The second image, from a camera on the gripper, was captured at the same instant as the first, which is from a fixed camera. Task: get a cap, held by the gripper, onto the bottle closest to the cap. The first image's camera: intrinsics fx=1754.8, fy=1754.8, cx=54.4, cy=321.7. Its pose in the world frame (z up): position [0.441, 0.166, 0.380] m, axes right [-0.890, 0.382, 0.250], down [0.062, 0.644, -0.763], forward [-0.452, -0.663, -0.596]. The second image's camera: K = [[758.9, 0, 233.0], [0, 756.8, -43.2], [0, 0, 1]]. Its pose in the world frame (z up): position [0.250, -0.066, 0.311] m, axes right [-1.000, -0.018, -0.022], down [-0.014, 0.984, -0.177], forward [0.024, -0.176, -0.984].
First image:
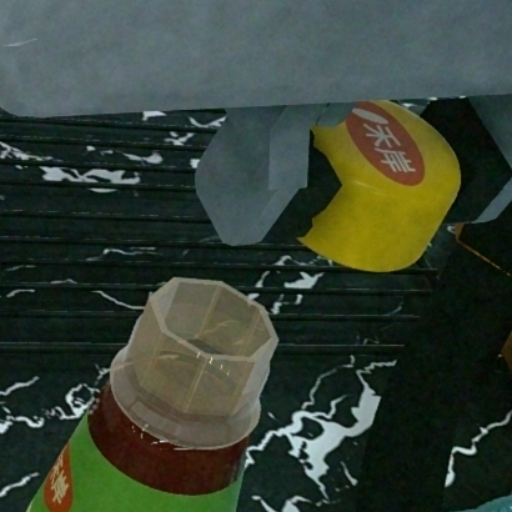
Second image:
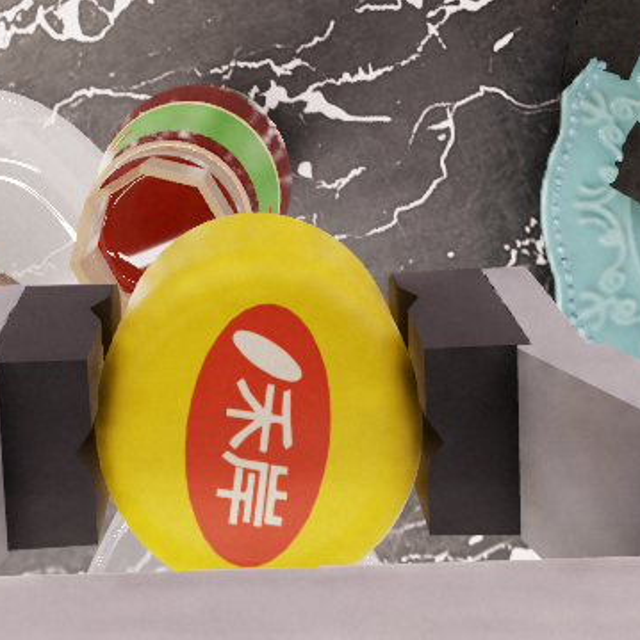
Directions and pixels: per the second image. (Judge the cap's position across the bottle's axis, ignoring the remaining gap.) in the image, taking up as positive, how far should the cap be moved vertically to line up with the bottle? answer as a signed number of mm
+5.3 mm
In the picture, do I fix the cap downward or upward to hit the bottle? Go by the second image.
Fix it upward in the picture.
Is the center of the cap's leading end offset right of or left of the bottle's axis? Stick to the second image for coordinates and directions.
right
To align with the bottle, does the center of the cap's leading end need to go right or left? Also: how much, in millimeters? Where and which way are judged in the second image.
left, 15.4 mm
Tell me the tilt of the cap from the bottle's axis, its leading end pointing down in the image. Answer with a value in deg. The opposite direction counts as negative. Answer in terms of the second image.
-6
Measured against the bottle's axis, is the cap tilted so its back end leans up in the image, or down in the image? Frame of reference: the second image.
down
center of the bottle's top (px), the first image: (213, 318)
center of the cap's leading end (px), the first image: (345, 213)
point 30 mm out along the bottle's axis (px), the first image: (265, 190)
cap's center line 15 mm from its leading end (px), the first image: (379, 150)
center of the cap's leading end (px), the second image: (257, 351)
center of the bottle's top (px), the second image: (153, 250)
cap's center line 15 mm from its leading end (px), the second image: (258, 421)
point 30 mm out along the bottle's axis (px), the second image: (120, 305)
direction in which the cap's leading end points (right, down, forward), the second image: [0.02, 0.08, 1.00]
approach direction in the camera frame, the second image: [0.02, 0.18, 0.98]
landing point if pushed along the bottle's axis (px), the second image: (255, 288)
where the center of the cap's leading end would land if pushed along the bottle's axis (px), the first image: (294, 330)
